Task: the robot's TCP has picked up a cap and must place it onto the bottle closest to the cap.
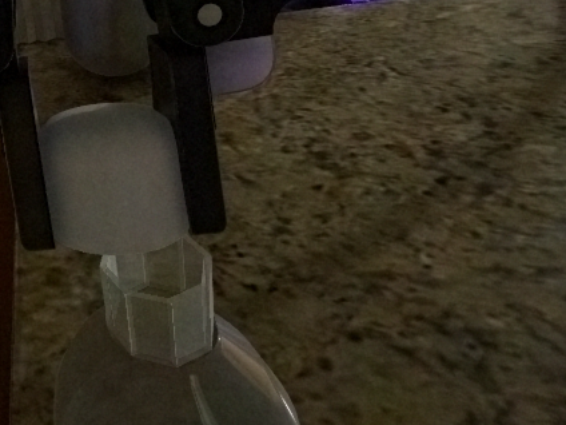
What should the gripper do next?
Tilt the cap's rear end 2° right and 15° to the near side, pivoting on its leading end. Shift the cap 6.8 mm right and 2.5 mm to the far side. Then guide it straight on.

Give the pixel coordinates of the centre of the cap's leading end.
(116, 221)

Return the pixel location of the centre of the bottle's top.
(154, 260)

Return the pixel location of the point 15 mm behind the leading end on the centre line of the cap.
(105, 153)

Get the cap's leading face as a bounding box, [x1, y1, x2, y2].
[47, 193, 191, 256]

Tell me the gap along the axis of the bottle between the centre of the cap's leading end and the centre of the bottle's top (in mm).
12.9

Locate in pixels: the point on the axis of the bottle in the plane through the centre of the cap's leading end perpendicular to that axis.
(149, 213)

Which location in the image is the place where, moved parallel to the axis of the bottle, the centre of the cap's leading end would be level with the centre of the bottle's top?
(121, 268)

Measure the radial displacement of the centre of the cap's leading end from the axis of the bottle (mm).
7.3
